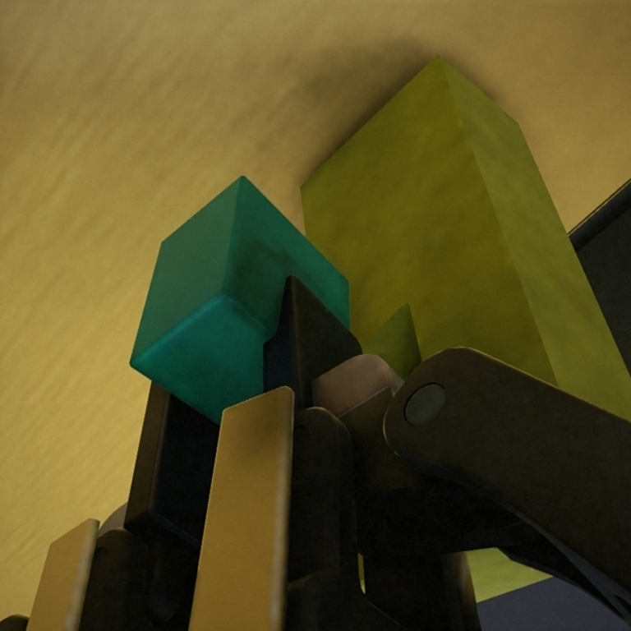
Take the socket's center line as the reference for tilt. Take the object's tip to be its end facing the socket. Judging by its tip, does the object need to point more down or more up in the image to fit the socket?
up
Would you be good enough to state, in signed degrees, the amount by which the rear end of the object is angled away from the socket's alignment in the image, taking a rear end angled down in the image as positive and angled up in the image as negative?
-14°
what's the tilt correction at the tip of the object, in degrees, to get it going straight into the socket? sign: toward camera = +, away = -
+2°
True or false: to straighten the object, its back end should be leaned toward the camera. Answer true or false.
false
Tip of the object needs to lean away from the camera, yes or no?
No
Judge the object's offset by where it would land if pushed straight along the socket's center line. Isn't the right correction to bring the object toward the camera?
No
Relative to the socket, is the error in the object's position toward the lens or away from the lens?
Toward the lens
